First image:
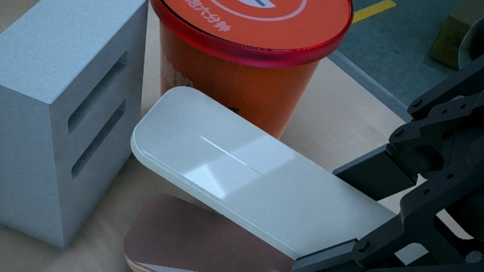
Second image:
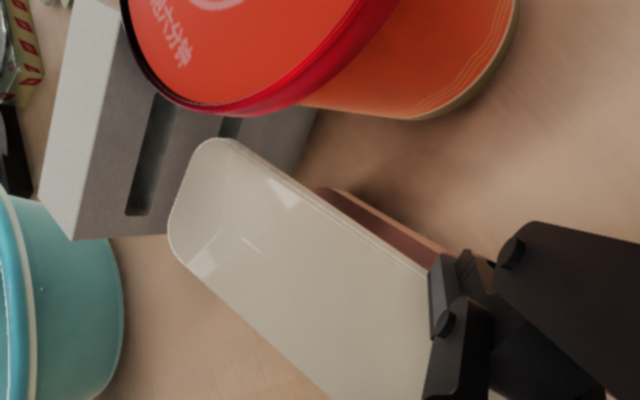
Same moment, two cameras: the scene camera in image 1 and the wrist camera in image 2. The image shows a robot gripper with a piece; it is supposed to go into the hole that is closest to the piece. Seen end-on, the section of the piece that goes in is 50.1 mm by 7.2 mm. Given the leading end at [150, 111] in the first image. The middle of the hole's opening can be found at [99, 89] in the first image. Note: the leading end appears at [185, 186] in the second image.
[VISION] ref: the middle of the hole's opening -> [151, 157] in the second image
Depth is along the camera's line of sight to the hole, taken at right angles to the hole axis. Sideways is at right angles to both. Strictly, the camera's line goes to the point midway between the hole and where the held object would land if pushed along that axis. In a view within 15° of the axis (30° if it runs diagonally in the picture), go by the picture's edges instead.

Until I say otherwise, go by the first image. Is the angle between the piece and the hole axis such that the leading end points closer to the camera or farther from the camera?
closer
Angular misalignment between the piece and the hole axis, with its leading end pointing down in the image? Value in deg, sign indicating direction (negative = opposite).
-11
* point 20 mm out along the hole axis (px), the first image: [139, 105]
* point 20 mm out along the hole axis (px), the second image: [177, 178]
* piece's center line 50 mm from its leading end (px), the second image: [285, 265]
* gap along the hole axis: 25.6 mm
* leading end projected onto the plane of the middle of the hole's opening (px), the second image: [152, 158]
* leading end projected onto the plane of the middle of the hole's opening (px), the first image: [99, 91]
